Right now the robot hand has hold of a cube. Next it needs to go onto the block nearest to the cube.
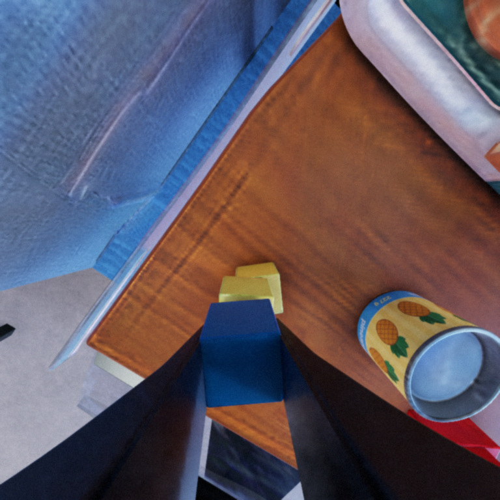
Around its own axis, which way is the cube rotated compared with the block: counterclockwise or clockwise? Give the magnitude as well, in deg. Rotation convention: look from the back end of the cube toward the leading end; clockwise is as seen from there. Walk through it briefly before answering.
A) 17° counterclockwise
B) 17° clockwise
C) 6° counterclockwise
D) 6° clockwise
Across its leading end, its midline runs from [212, 330] to [271, 325]
Matched to the block, that would run from [212, 327] to [271, 328]
So it's rolled about 6° counterclockwise
So: C
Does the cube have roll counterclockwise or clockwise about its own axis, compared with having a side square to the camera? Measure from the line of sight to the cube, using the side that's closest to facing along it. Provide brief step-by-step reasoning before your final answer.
Across its leading end, its midline runs from [212, 330] to [271, 325]
Square to the camera, that would run from [212, 329] to [271, 327]
So it's rolled about 3° counterclockwise
So: Counterclockwise
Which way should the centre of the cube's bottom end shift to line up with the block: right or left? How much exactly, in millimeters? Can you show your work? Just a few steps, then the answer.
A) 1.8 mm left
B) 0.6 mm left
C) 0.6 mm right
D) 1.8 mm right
Leading end at [242, 328], block at [245, 321]
Gap along the axis ≈ 8.7 mm
Pushed straight on, it lands at [242, 318]
Its miss has a component of 3.4 px left
Scale that way ≈ 1.88 px/mm
Offset = 3.4 / 1.88 = 1.8 mm
So: D
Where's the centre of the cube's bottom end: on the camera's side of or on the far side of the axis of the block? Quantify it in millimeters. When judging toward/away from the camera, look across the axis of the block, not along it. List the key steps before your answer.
Leading end at [242, 328], block at [245, 321]
Gap along the axis ≈ 8.7 mm
Pushed straight on, it lands at [242, 318]
Its miss has a component of 3.1 px towards the camera
Scale that way ≈ 1.71 px/mm
Offset = 3.1 / 1.71 = 1.8 mm
So: Camera's side, 1.8 mm
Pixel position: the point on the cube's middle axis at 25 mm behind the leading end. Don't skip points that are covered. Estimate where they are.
[242, 364]
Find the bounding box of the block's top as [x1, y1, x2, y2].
[217, 294, 274, 347]
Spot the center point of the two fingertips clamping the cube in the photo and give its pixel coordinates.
[239, 326]
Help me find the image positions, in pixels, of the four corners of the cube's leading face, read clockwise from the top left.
[210, 302], [269, 297], [272, 352], [215, 357]
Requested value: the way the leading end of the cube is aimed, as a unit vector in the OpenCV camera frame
[-0.04, -0.20, 0.98]
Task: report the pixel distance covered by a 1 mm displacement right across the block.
1.9
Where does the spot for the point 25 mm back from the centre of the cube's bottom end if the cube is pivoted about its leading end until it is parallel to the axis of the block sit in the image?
[242, 365]
